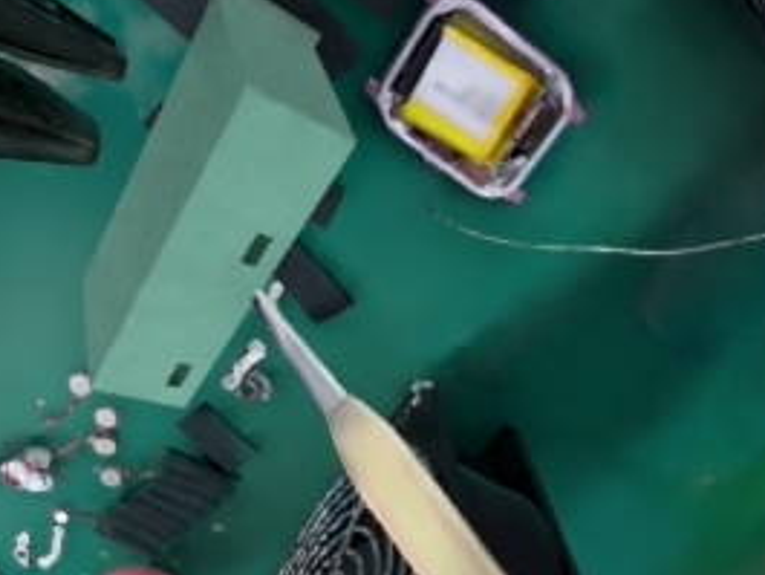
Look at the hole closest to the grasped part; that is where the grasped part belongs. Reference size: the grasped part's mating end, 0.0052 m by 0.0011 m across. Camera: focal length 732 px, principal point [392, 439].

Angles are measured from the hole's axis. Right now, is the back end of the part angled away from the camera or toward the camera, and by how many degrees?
Away from the camera, 5 degrees
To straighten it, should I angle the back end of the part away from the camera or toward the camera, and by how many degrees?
Toward the camera, 5 degrees
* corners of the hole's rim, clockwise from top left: [258, 232], [273, 238], [255, 267], [239, 262]
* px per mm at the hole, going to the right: 5.5
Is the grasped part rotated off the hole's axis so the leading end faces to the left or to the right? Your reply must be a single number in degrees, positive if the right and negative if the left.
-17
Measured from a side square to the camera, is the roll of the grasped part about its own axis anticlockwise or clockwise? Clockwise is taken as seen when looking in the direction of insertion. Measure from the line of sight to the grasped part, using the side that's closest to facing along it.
anticlockwise
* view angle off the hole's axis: 39°
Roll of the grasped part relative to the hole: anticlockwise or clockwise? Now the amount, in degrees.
Unclear from this view: probably between 21° clockwise and 9° anticlockwise. I'd look again from closer, or from another side.
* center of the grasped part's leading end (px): [255, 294]
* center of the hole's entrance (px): [256, 250]
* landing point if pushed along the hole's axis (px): [251, 278]
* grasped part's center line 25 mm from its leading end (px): [322, 385]
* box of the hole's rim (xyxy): [239, 232, 273, 267]
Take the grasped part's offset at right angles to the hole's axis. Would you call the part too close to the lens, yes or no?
No
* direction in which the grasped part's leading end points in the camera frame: [-0.54, -0.71, 0.44]
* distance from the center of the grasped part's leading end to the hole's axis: 6.7 mm
